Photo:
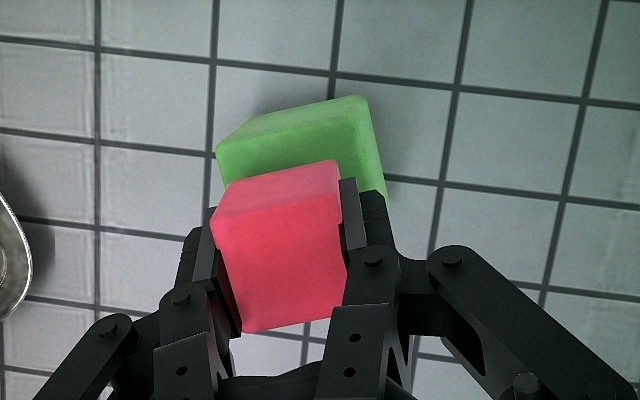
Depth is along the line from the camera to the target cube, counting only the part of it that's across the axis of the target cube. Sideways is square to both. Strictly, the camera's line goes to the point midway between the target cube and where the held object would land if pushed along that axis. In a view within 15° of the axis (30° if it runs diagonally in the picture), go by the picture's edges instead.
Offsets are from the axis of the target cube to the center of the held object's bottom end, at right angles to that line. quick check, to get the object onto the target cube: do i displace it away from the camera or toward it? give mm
toward the camera, 4 mm

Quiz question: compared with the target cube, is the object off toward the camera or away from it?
Away from it

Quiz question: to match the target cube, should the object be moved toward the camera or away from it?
Toward it

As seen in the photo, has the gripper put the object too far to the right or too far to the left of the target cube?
It has put it too far to the right.

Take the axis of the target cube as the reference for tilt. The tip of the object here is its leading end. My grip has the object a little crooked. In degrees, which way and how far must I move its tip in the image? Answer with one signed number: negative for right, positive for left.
-6°

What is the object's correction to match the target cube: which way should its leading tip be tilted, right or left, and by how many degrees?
Right, 6 degrees
